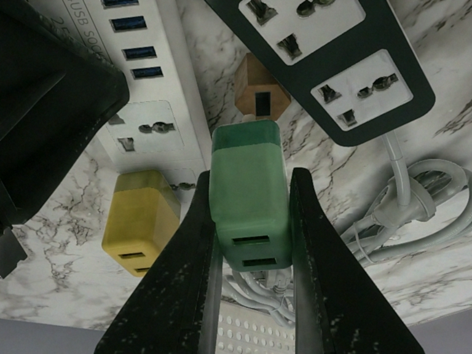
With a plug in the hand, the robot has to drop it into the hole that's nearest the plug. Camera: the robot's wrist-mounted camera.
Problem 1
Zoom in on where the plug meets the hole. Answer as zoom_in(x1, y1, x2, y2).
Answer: zoom_in(170, 60, 340, 230)
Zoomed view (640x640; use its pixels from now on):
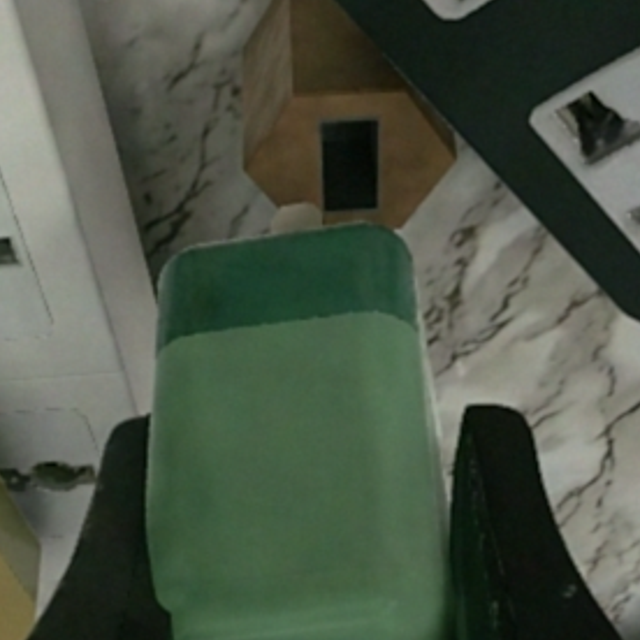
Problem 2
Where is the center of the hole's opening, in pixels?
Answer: x=350, y=166
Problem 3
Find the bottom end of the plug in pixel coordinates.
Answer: x=306, y=245
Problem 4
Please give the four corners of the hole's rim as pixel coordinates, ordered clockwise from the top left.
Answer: x=320, y=122, x=378, y=119, x=377, y=208, x=323, y=211
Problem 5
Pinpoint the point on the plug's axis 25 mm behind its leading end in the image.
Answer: x=311, y=411
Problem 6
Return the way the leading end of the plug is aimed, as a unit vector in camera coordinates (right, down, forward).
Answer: [0.00, -0.81, 0.59]
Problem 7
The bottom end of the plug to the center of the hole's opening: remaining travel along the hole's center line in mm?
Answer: 13.0 mm
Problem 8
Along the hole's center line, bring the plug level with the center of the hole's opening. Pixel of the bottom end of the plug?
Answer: x=303, y=170
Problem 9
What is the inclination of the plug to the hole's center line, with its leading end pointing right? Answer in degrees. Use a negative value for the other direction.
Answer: 0
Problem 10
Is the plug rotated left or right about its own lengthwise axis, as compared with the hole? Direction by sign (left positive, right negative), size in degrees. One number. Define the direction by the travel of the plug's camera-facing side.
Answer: 8
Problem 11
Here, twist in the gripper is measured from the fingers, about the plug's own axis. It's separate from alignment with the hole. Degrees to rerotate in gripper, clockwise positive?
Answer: +10°
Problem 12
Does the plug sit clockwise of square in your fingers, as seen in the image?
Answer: No
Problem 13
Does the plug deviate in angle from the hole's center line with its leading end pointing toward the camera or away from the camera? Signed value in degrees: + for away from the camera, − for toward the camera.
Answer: 0
